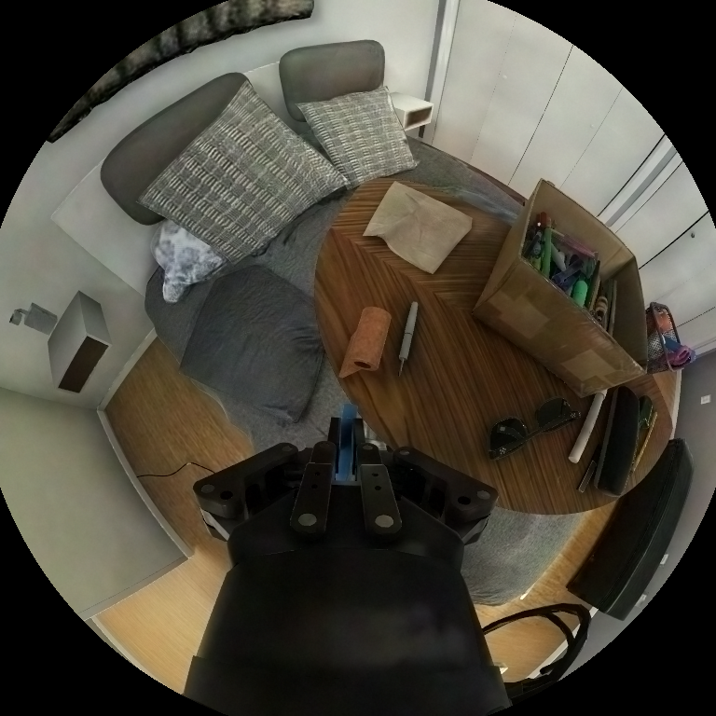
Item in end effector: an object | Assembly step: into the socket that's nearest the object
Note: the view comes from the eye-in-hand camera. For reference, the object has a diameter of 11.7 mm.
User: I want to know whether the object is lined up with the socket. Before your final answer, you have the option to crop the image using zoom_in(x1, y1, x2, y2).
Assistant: zoom_in(280, 350, 430, 500)
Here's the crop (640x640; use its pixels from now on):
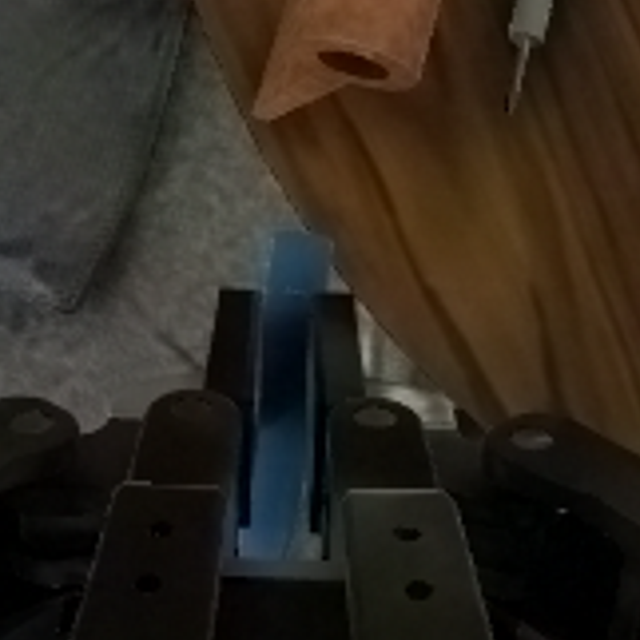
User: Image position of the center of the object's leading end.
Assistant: (302, 238)
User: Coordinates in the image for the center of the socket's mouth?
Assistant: (353, 65)
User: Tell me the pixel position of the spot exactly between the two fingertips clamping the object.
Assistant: (285, 346)
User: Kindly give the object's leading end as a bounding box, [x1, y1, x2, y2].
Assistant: [272, 230, 333, 245]
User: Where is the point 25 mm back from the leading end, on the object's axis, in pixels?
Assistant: (284, 383)
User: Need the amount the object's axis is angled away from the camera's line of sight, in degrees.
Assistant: 78
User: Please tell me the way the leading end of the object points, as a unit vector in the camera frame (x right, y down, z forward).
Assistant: [0.11, -0.92, 0.38]
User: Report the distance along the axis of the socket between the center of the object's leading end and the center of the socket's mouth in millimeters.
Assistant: 32 mm
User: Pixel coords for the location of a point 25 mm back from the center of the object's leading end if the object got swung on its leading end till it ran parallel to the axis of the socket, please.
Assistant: (261, 379)
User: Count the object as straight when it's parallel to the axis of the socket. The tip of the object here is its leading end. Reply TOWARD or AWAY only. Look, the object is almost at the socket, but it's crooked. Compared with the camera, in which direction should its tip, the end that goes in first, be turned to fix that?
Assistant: TOWARD
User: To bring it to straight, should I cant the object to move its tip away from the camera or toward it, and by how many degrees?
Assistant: Tip toward the camera, 5°
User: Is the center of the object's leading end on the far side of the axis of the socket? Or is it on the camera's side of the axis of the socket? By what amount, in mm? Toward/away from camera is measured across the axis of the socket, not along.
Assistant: Unclear from this view: somewhere between 5 mm to the camera's side and 6 mm to the far side. I'd look again from closer, or from another side.
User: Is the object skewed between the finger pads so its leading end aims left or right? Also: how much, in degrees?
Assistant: 5° right
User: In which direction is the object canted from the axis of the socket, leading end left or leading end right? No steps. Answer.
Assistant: left
